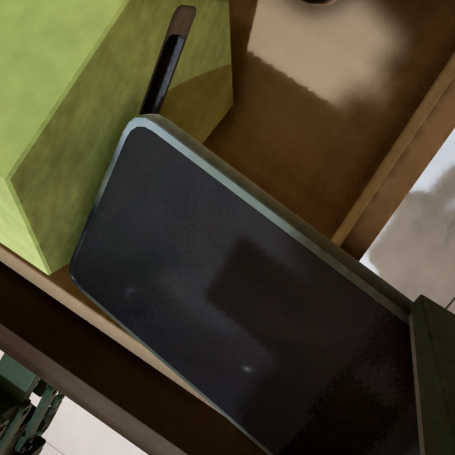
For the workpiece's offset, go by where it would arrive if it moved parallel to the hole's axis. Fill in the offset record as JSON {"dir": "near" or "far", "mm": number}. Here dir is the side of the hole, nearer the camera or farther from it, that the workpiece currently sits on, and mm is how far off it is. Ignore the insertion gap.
{"dir": "near", "mm": 4.2}
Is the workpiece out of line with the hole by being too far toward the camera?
Yes
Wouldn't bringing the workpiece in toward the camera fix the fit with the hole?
No
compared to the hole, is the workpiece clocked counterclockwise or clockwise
clockwise
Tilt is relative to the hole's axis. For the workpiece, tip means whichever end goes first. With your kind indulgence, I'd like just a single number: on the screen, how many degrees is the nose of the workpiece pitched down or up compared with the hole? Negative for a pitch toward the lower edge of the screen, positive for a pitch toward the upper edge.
+5°
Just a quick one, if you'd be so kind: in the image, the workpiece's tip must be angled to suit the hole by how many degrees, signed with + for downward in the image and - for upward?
+5°
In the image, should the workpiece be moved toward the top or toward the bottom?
Top
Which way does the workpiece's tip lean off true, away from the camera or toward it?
Away
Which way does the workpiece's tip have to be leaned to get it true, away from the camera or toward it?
Toward
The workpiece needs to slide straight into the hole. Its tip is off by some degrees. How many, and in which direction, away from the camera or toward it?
3 degrees, away from the camera.
